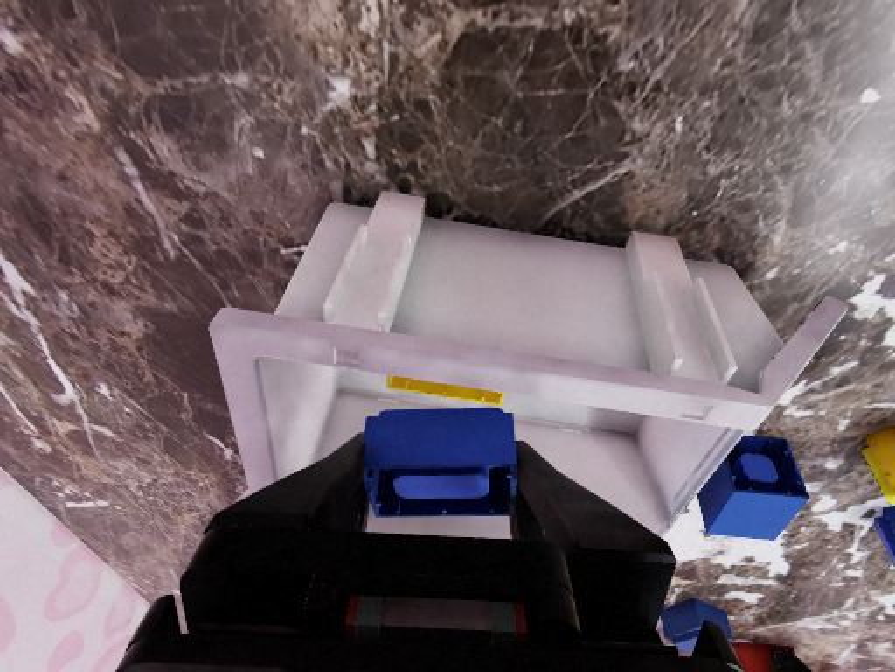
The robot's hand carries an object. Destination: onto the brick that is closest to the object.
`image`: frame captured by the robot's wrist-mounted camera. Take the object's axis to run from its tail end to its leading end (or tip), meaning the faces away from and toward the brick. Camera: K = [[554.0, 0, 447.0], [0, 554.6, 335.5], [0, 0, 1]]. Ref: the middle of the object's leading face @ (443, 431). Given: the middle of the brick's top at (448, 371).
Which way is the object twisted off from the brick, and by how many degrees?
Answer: Counterclockwise, 10°
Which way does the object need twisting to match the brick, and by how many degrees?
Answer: Clockwise, 10°
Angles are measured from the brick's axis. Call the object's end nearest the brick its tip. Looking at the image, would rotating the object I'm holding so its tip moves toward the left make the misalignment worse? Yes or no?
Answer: Yes
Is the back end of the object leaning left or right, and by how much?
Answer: Right, 5°
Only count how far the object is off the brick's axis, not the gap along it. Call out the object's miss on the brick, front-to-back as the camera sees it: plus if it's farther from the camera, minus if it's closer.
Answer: -2 mm
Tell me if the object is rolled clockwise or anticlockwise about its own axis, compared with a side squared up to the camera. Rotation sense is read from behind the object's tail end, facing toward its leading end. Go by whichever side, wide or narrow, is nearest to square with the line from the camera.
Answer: anticlockwise
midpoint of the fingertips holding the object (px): (441, 455)
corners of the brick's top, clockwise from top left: (388, 332), (517, 352), (501, 407), (385, 388)
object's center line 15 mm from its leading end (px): (442, 468)
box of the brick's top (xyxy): [385, 332, 517, 407]
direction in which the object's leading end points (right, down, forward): [0.03, -0.70, 0.71]
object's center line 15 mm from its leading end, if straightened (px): (438, 468)
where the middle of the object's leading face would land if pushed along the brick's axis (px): (452, 369)
